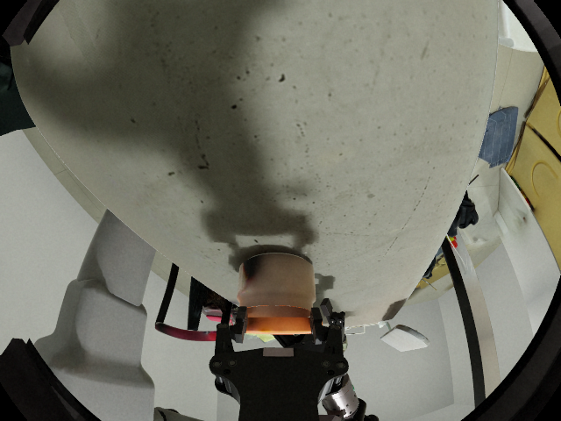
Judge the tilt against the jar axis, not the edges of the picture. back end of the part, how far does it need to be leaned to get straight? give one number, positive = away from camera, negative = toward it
-7°

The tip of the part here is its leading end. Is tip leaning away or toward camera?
toward

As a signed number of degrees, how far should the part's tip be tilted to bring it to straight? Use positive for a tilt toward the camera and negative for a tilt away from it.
-7°

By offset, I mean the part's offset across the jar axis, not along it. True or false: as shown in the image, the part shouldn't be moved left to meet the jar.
False
